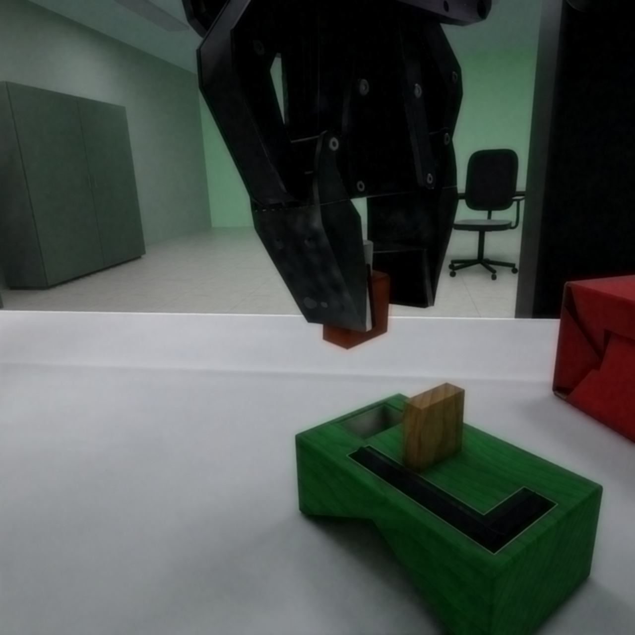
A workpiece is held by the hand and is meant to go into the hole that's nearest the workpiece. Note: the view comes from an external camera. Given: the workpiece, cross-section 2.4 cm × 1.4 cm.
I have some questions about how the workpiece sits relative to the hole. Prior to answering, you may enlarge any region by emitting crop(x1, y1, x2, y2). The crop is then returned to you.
crop(210, 310, 420, 520)
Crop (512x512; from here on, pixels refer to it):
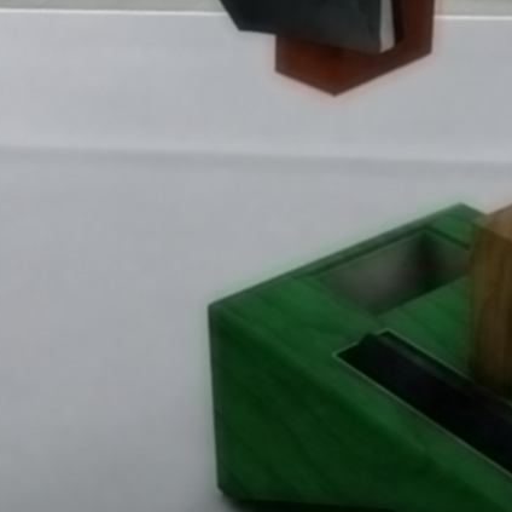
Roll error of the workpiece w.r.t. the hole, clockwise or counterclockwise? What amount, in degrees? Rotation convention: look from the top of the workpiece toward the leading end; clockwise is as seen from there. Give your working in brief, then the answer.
Across its leading end, its midline runs from [322, 56] to [386, 81]
Matched to the hole, that would run from [326, 55] to [382, 83]
So it's rolled about 8° counterclockwise
Answer: counterclockwise, 8°
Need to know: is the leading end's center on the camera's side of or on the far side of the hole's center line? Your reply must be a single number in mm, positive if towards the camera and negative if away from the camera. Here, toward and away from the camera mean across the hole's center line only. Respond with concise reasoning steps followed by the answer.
Leading end at [353, 68], hole at [402, 266]
Gap along the axis ≈ 36.5 mm
Pushed straight in, it lands at [357, 283]
Its miss has a component of 17.5 px towards the camera
Scale that way ≈ 3.06 px/mm
Offset = 17.5 / 3.06 = 5.7 mm
Answer: 5.7
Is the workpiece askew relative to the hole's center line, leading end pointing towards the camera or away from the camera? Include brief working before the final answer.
Leading end at [353, 68]
10 mm back along its center line: [355, 7]
If it were straight, that would be at [352, 5]
The difference has a component of 1.4 px towards the camera
At about 1.89 px/mm, that's 1.4 / 1.89 = 0.7 mm
Its top leans asin(0.7 / 10) = 4° that way, so its leading end points away from the camera
Answer: away
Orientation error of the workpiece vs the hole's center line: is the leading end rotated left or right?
left
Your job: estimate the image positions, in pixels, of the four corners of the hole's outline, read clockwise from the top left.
[308, 273], [425, 225], [496, 259], [376, 314]
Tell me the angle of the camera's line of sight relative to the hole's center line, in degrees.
61°
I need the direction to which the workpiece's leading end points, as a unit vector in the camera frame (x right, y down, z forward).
[0.00, 0.93, 0.36]
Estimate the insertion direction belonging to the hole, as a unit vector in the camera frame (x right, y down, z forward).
[0.04, 0.96, 0.29]
